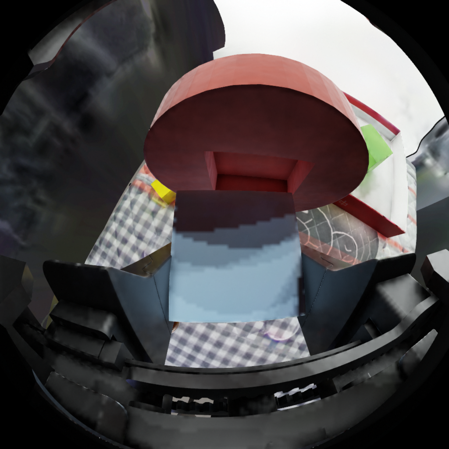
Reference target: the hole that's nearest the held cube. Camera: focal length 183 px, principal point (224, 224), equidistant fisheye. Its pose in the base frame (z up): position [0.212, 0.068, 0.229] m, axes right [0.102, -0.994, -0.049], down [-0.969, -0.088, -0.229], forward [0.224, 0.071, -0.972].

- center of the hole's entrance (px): (255, 181)
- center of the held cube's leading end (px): (231, 214)
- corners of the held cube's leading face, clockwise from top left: (175, 190), (292, 191), (265, 228), (190, 229)
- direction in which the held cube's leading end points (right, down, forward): [-0.01, -0.94, 0.34]
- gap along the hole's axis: 22.4 mm
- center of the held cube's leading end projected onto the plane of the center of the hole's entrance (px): (234, 182)

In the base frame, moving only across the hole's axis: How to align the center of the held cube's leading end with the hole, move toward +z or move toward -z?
+z

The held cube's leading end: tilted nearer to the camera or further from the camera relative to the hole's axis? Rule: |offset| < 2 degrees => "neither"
further

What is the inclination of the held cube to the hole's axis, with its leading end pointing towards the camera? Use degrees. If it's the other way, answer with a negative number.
-7

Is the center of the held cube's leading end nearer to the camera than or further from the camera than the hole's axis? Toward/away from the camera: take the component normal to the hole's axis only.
further

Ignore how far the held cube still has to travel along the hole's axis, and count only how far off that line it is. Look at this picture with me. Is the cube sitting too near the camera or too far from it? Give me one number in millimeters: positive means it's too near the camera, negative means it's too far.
-3.9 mm

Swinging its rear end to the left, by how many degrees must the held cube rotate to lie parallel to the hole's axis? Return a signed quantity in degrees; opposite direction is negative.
7

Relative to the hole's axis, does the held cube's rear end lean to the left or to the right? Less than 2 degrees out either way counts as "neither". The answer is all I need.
right

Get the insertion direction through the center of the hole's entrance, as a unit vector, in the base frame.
[1.00, 0.00, 0.00]

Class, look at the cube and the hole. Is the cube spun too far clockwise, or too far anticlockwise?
clockwise

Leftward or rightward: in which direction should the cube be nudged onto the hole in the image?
Rightward

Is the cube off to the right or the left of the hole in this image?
The left
